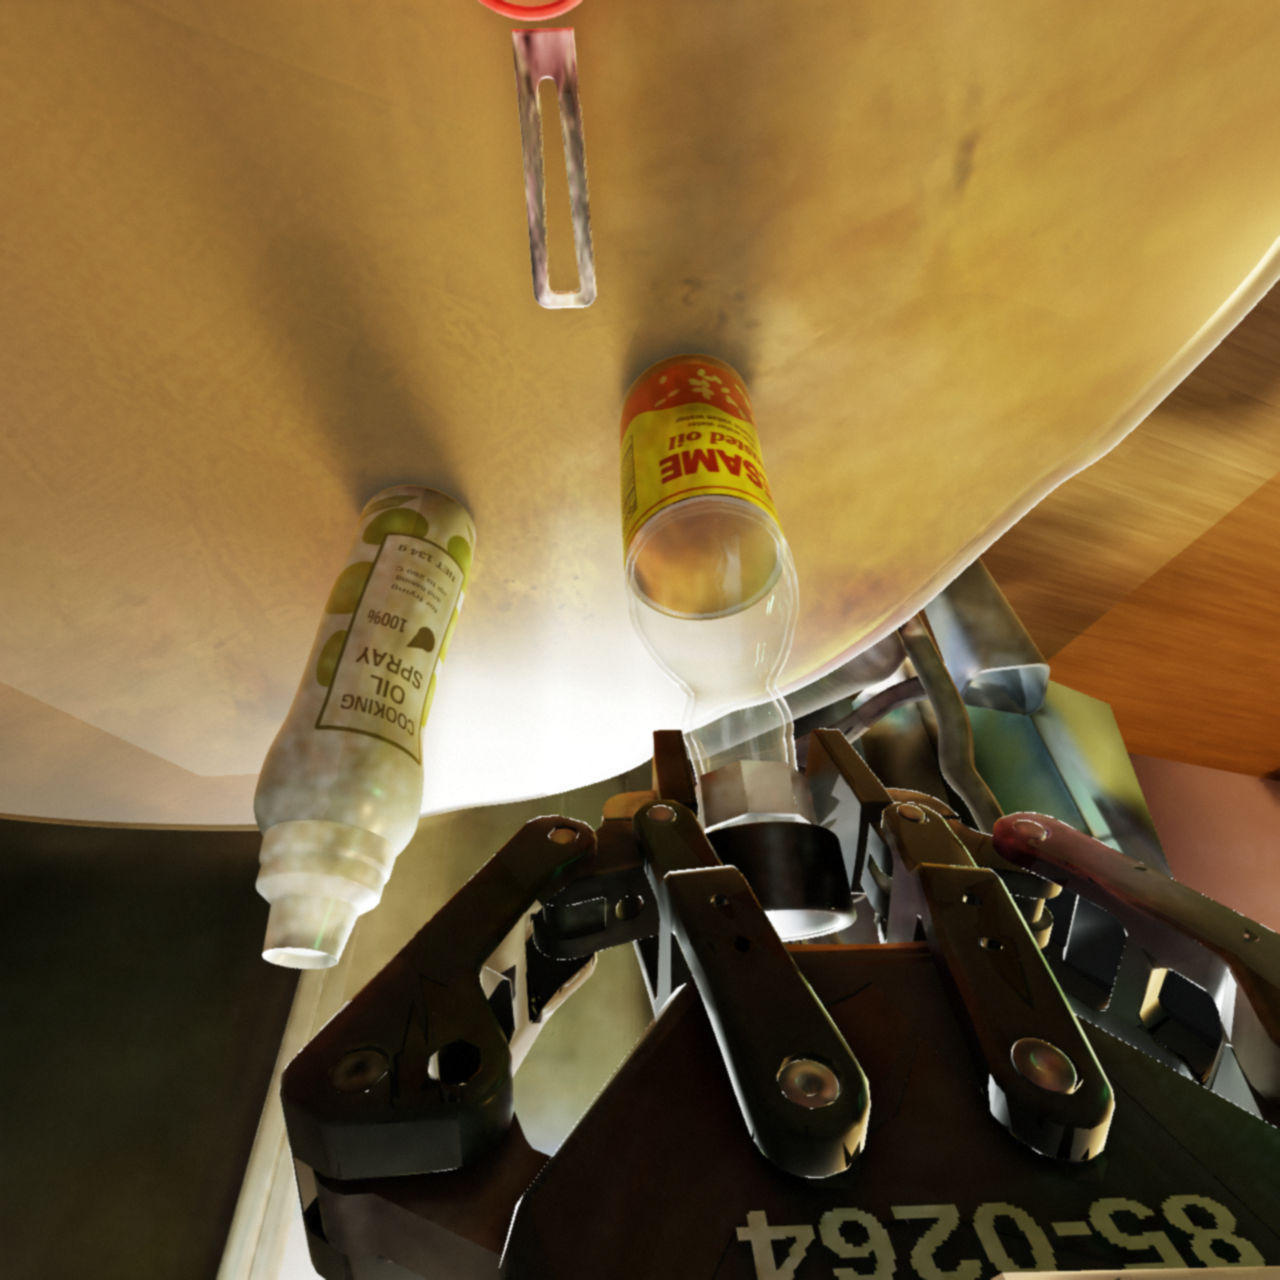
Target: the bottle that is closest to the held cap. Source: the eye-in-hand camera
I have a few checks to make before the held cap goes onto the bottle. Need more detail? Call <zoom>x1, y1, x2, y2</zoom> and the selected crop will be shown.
<zoom>590, 690, 880, 980</zoom>
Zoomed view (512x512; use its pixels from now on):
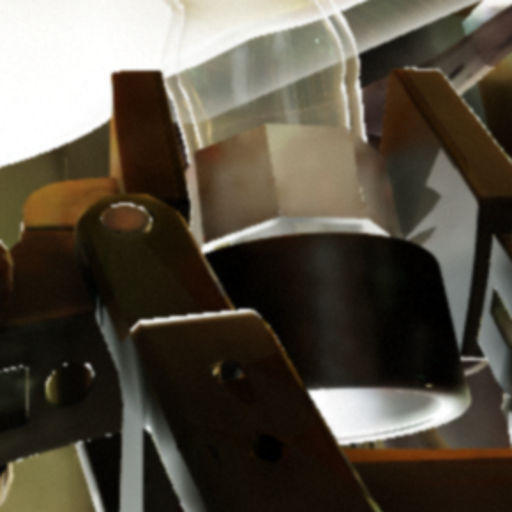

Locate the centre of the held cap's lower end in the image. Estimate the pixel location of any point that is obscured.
(297, 276)

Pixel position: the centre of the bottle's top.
(296, 265)

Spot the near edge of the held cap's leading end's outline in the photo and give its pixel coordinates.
(289, 230)

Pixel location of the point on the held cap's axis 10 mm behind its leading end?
(308, 359)

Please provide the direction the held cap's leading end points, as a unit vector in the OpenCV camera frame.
[-0.04, -0.82, 0.57]

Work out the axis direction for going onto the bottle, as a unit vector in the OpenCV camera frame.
[-0.04, -0.75, 0.66]

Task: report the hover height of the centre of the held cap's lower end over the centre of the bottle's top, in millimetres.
6.7

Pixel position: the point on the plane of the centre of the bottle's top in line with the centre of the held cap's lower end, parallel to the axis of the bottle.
(289, 227)

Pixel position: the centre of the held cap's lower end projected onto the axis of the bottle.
(304, 313)

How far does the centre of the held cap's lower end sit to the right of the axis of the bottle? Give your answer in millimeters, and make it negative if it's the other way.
-0.1

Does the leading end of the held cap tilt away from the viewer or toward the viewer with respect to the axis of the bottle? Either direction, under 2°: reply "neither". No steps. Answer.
toward

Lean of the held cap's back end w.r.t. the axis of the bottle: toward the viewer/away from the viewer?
away

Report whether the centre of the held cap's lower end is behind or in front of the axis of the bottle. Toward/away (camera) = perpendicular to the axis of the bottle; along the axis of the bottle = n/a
in front

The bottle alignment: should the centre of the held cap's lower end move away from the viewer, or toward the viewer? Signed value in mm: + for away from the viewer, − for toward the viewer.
11.8
